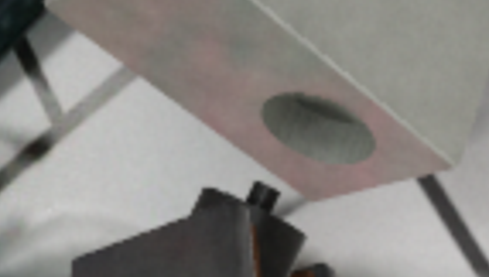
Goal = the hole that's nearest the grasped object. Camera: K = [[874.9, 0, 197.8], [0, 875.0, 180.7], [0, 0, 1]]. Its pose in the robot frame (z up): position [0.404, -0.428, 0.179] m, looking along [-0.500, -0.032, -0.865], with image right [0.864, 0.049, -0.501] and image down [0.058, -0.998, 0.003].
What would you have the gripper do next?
Swing the grasped object's back end 3° right and 17° toward the camera, pivoting on its leading end. Move the grasped object 3.4 mm right and 2.4 mm away from the camera. Then push it straight in.
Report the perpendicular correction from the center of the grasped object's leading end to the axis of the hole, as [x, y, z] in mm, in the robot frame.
[1.7, -2.2, -3.0]
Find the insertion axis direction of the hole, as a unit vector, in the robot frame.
[0.08, 0.83, -0.55]
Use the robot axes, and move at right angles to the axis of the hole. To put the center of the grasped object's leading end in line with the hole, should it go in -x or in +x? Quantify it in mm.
1.7 mm +x
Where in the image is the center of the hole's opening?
[317, 130]
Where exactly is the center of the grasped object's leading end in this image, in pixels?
[267, 187]
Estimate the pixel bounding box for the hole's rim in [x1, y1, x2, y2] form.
[261, 92, 375, 164]
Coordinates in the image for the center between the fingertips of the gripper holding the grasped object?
[207, 268]
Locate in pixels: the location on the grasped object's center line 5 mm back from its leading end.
[251, 219]
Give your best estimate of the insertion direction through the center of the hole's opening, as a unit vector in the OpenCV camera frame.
[0.39, -0.83, 0.41]
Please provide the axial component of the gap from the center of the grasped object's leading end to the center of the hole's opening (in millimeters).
12.8
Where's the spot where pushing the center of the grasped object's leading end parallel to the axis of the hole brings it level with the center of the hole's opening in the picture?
[298, 113]
